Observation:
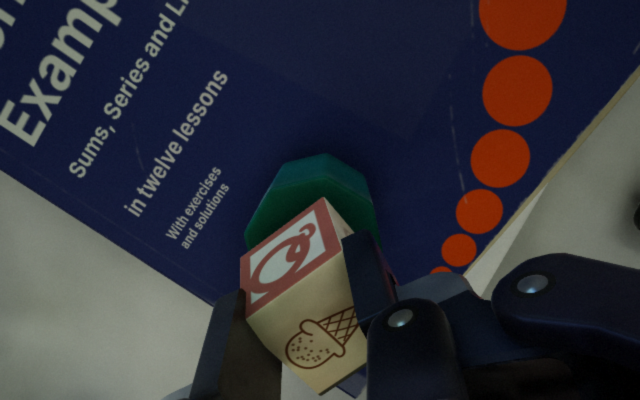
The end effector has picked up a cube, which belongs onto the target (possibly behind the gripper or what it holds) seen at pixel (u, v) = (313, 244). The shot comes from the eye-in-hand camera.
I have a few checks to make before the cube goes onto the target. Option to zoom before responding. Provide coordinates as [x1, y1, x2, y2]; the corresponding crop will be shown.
[180, 70, 500, 390]
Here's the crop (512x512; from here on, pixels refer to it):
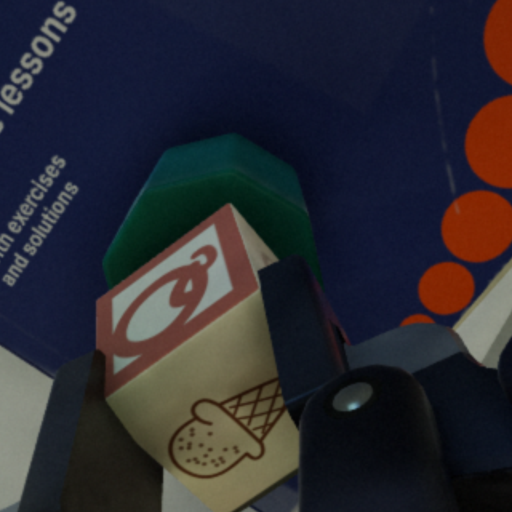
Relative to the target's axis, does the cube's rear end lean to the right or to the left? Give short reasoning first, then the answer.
Leading end at [215, 310]
20 mm back along its center line: [232, 379]
If it were straight, that would be at [212, 358]
The difference has a component of 21.6 px to the right
At about 6.53 px/mm, that's 21.6 / 6.53 = 3.3 mm
Its rear end leans asin(3.3 / 20) = 9° that way, so its leading end points to the left
Answer: right
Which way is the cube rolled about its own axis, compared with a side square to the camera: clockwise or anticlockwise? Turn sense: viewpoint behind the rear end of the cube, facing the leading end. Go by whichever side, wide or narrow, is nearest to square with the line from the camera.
anticlockwise
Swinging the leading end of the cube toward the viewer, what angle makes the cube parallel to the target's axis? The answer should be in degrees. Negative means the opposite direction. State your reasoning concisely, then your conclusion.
Leading end at [215, 310]
20 mm back along its center line: [232, 379]
If it were straight, that would be at [212, 358]
The difference has a component of 20.3 px away from the viewer
At about 6.0 px/mm, that's 20.3 / 6.0 = 3.4 mm
Its rear end leans asin(3.4 / 20) = 10° that way, so its leading end points toward the viewer
Answer: -10
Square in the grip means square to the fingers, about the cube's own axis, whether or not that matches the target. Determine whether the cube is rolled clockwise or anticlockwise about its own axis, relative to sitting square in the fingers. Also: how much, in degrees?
anticlockwise, 11 degrees
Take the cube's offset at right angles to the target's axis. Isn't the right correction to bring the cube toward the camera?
Yes
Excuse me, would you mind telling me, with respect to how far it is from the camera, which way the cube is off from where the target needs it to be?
Too far from the camera
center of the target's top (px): [213, 279]
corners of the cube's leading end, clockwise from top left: [94, 300], [229, 200], [330, 319], [203, 407]
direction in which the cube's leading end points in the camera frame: [-0.14, -0.42, 0.90]
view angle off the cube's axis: 33 degrees
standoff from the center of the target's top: 4.1 mm
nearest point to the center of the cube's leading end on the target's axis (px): [212, 287]
